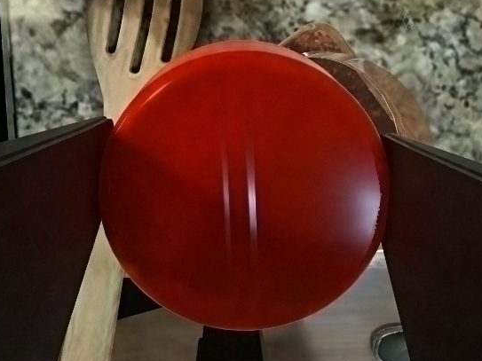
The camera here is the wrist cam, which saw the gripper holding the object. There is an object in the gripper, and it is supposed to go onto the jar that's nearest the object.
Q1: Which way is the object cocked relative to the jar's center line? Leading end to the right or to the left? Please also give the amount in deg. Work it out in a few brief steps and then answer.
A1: Leading end at (240, 164)
20 mm back along its center line: (243, 197)
If it were straight, that would be at (243, 182)
The difference has a component of 0.2 px to the right
At about 5.27 px/mm, that's 0.2 / 5.27 = 0.0 mm
Its rear end leans asin(0.0 / 20) = 0° that way
Final answer: 0°
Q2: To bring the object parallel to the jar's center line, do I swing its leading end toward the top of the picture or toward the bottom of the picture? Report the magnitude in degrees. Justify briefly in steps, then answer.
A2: Leading end at (240, 164)
20 mm back along its center line: (243, 197)
If it were straight, that would be at (243, 182)
The difference has a component of 15.4 px toward the bottom of the picture
At about 5.22 px/mm, that's 15.4 / 5.22 = 3.0 mm
Its rear end leans asin(3.0 / 20) = 9° that way, so its leading end points toward the top of the picture
Final answer: down, 9°
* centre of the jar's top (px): (327, 160)
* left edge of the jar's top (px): (219, 159)
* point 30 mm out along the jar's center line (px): (361, 186)
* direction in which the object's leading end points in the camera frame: [0.02, -0.18, 0.98]
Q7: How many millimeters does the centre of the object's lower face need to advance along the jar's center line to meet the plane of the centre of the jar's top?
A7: Unclear when looking along the axis: about 0 to 9 mm. A look from the side would settle it.
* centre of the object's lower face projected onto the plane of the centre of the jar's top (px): (240, 161)
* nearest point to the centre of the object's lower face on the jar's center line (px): (332, 163)
